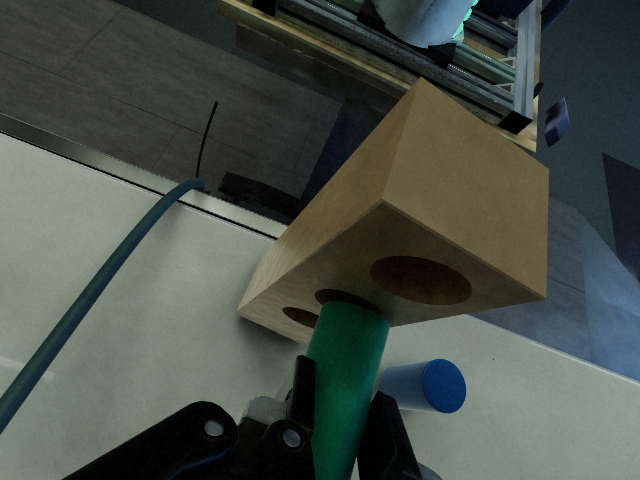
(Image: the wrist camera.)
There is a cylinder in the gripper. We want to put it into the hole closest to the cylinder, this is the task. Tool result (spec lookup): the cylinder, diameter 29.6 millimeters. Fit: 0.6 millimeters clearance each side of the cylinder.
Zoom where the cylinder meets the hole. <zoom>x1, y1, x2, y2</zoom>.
<zoom>260, 210, 530, 480</zoom>
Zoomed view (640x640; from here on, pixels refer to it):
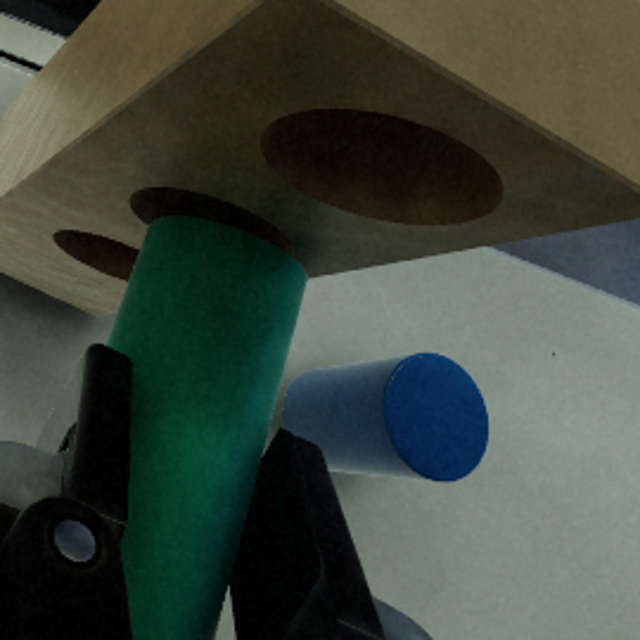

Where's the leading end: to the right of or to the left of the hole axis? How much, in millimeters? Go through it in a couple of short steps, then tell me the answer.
Leading end at [226, 252], hole at [209, 228]
Gap along the axis ≈ 2.6 mm
Pushed straight in, it lands at [230, 238]
Its miss has a component of 23.6 px to the right
Scale that way ≈ 5.59 px/mm
Offset = 23.6 / 5.59 = 4.2 mm
So: right, 4.2 mm

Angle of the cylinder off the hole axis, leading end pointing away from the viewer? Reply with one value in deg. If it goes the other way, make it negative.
-1

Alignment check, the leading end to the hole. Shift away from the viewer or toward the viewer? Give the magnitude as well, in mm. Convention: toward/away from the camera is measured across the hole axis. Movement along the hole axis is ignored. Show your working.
Leading end at [226, 252], hole at [209, 228]
Gap along the axis ≈ 2.6 mm
Pushed straight in, it lands at [230, 238]
Its miss has a component of 3.0 px away from the viewer
Scale that way ≈ 1.81 px/mm
Offset = 3.0 / 1.81 = 1.7 mm
So: toward, 1.7 mm
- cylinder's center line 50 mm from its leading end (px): [131, 557]
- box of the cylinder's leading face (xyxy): [149, 214, 308, 286]
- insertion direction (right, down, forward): [0.33, -0.82, 0.47]
